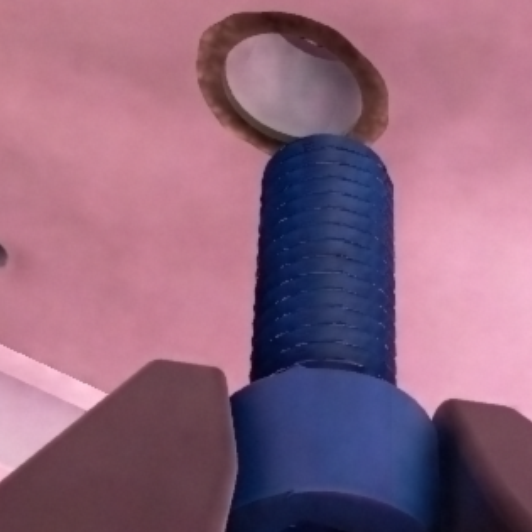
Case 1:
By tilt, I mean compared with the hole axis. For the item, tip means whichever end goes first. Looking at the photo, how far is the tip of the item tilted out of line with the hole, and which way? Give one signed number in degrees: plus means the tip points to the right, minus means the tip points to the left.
-14°
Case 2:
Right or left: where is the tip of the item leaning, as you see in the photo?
left
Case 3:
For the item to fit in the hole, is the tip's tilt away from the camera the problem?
Yes
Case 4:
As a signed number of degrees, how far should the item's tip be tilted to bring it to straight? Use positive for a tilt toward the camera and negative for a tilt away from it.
+5°
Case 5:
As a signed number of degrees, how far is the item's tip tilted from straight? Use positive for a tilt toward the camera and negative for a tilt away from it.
-5°
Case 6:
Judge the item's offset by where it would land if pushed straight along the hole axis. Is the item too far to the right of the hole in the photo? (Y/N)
Y
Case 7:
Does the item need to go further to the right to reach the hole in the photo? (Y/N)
N
